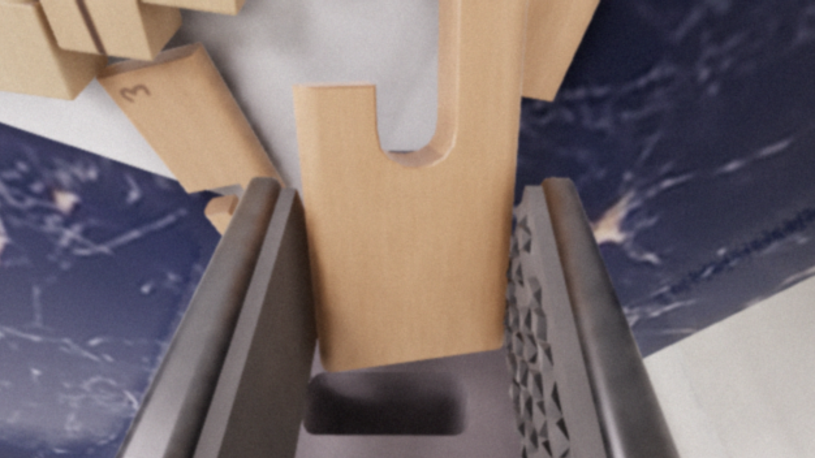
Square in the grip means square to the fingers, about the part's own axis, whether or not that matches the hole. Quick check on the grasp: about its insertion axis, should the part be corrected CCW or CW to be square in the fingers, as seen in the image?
CW

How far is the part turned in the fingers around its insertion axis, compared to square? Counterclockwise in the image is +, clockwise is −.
14°

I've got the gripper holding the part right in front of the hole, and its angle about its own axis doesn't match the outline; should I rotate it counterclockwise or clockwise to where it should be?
Rotate it 13° clockwise.

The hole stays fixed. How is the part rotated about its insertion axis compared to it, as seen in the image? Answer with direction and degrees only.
counterclockwise 13 degrees

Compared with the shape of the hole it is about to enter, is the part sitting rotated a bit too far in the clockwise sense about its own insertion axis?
No

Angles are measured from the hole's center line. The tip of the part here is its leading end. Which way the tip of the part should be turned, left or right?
It should be turned to the right.

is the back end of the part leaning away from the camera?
yes

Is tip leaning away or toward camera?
toward

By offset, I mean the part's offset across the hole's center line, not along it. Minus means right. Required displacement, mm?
5 mm

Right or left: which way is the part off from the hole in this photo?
It's off to the right.
